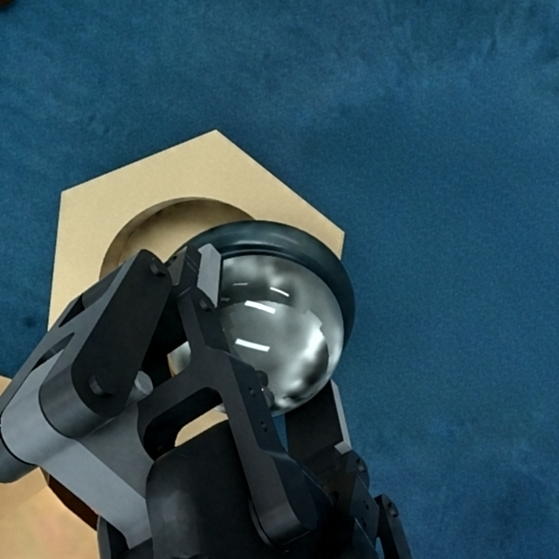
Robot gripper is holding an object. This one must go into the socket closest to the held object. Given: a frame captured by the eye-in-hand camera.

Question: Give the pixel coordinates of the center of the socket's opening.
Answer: (195, 293)
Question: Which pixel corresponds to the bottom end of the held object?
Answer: (253, 313)
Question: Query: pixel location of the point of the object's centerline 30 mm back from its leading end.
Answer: (256, 358)
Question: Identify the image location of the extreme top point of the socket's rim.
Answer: (193, 196)
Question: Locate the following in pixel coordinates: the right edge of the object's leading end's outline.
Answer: (354, 311)
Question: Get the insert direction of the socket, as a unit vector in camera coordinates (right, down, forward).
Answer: [-0.05, -0.11, 0.99]
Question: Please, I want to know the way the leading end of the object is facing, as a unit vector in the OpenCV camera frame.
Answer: [-0.07, -0.48, 0.88]
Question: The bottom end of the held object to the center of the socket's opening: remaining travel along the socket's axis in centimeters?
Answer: Hard to tell when looking along the axis: probably 1.50 to 4.00 cm. A side view would help.
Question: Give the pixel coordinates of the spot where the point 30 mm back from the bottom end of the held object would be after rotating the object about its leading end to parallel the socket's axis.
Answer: (253, 328)
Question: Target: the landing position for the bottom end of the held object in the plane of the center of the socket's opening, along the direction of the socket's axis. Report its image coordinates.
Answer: (253, 305)
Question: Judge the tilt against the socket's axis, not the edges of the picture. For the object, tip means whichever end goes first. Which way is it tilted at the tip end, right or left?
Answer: left
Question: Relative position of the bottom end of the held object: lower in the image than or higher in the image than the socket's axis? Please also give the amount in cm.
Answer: Lower, 0.57 cm
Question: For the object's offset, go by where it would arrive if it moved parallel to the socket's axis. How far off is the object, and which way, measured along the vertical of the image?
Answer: 5.7 mm toward the bottom
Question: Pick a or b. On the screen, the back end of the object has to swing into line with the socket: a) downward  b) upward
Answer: b
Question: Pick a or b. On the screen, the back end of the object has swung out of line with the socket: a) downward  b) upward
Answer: a
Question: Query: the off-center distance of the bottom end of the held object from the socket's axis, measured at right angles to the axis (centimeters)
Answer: 2.62 cm
